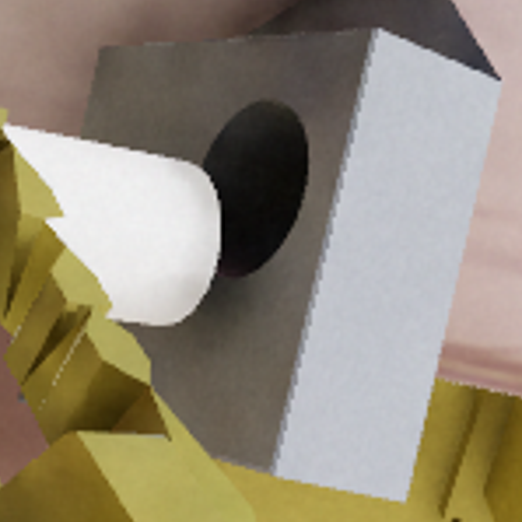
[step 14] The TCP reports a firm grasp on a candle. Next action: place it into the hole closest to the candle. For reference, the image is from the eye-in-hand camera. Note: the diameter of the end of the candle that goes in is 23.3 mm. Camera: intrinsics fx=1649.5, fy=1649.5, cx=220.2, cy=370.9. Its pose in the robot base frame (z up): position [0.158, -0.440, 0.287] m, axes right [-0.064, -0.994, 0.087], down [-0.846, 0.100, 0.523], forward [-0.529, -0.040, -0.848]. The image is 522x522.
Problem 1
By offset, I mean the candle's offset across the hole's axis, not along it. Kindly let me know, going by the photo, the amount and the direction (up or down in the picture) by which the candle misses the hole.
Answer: Down, 10.5 mm
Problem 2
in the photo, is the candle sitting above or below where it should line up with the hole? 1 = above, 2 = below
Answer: 2
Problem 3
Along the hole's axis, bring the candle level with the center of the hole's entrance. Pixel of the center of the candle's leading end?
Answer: (212, 255)
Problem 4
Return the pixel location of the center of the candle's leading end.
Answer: (175, 244)
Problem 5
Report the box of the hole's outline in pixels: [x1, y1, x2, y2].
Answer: [192, 99, 308, 278]
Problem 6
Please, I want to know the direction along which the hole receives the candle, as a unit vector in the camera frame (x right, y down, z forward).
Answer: [0.78, 0.19, 0.59]
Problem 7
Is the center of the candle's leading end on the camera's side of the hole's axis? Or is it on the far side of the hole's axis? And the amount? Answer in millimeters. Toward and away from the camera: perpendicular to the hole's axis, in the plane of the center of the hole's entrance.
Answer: 3.7 mm to the far side
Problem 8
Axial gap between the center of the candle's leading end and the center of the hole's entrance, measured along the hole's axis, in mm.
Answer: 6.5 mm
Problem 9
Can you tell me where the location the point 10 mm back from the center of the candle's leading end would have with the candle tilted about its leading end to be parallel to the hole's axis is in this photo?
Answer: (118, 227)
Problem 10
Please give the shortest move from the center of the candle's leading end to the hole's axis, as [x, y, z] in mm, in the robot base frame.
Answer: [9.4, -5.9, -1.1]
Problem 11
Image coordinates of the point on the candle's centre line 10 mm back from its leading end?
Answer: (116, 234)
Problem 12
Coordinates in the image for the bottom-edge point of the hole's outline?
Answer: (220, 277)
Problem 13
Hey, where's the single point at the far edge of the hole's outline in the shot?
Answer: (198, 175)
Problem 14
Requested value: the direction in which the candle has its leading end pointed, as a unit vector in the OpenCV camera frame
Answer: [0.80, 0.09, 0.59]
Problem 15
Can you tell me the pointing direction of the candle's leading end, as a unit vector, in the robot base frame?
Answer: [-0.44, -0.81, -0.38]
